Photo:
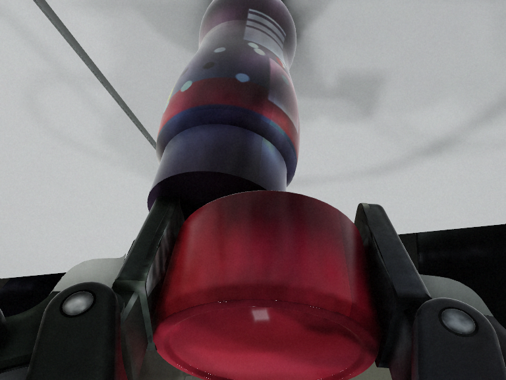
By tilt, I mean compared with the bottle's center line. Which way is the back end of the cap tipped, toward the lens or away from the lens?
Toward the lens
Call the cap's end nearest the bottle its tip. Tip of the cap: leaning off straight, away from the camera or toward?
Away
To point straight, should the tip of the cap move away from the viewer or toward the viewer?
toward
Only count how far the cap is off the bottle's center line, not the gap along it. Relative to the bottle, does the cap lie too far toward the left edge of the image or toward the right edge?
It lies too far toward the right edge.
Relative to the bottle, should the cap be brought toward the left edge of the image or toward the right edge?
It should be brought toward the left edge.
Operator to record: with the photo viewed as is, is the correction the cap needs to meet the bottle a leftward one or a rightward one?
Leftward
